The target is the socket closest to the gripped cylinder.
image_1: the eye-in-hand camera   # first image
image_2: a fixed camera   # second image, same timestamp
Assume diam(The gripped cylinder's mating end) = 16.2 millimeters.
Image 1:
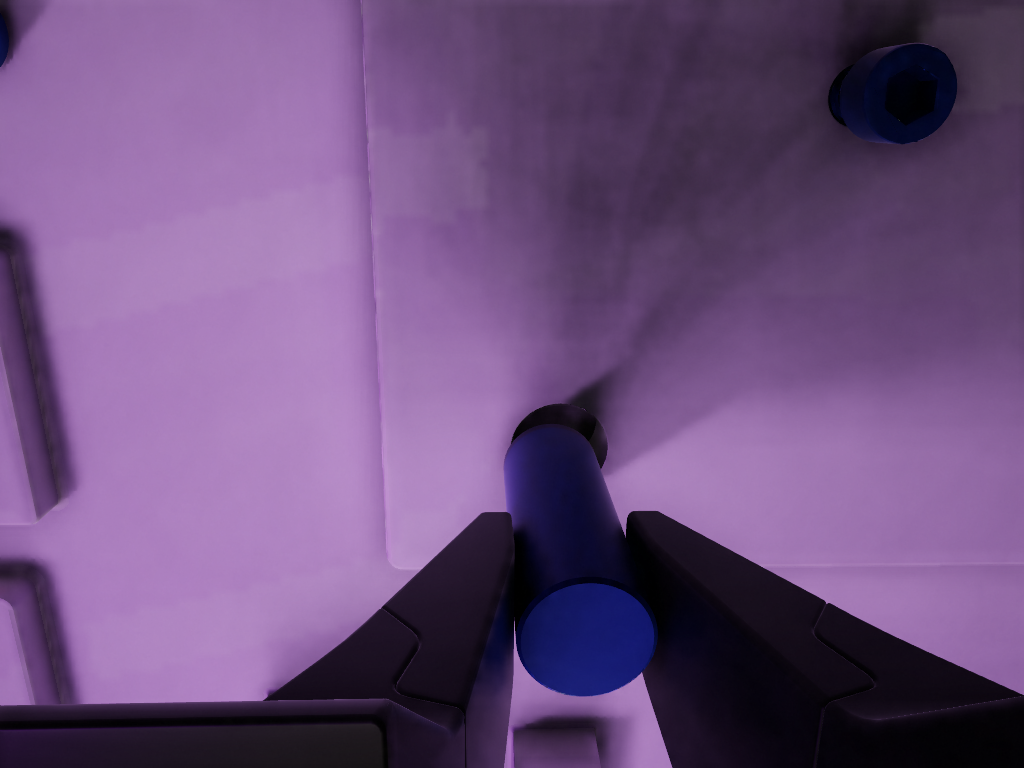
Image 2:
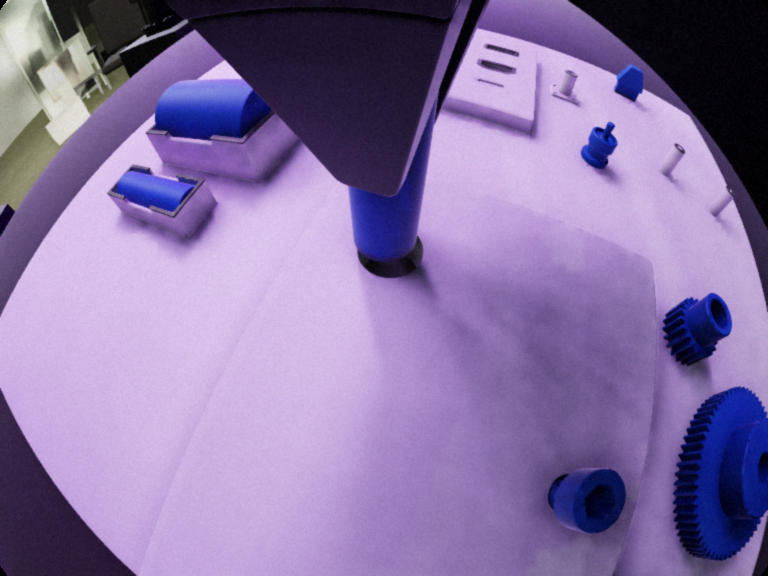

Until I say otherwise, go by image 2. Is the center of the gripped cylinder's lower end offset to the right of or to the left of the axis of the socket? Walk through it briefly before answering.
Leading end at (384, 236), socket at (390, 249)
Gap along the axis ≈ 2.2 mm
Pushed straight in, it lands at (384, 241)
Its miss has a component of 5.5 px to the left
Scale that way ≈ 3.87 px/mm
Offset = 5.5 / 3.87 = 1.4 mm
So: Left
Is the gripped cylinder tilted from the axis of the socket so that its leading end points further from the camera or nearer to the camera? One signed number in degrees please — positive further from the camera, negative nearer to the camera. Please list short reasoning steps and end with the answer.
Leading end at (384, 236)
10 mm back along its center line: (385, 210)
If it were straight, that would be at (384, 210)
The difference has a component of 0.1 px nearer to the camera
At about 3.21 px/mm, that's 0.1 / 3.21 = 0.0 mm
Its rear end leans asin(0.0 / 10) = 0° that way
So: 0
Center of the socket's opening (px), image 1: (559, 449)
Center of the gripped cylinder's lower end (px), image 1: (549, 466)
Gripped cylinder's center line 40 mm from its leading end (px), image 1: (574, 597)
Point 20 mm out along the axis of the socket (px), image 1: (571, 503)
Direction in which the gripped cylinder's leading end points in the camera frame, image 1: [-0.03, -0.31, 0.95]
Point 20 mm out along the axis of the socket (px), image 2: (390, 194)
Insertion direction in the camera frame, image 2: [0.01, 0.47, 0.88]
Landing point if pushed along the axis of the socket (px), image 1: (548, 460)
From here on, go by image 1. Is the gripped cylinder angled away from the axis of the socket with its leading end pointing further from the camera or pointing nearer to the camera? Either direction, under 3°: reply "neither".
neither
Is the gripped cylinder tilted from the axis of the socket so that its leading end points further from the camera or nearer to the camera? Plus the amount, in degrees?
Further, 1°
